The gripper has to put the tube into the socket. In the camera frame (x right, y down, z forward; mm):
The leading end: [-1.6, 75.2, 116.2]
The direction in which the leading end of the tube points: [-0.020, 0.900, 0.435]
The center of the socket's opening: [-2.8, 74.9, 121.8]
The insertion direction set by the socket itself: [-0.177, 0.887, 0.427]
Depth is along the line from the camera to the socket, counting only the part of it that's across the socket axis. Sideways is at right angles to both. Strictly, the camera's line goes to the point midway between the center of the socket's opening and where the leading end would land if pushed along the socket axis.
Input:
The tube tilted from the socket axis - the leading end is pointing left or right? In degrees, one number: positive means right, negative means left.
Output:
9
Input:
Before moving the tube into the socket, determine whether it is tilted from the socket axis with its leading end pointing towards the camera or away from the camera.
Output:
away
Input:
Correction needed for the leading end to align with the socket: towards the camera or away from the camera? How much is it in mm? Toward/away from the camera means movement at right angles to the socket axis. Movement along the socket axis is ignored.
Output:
away, 5 mm
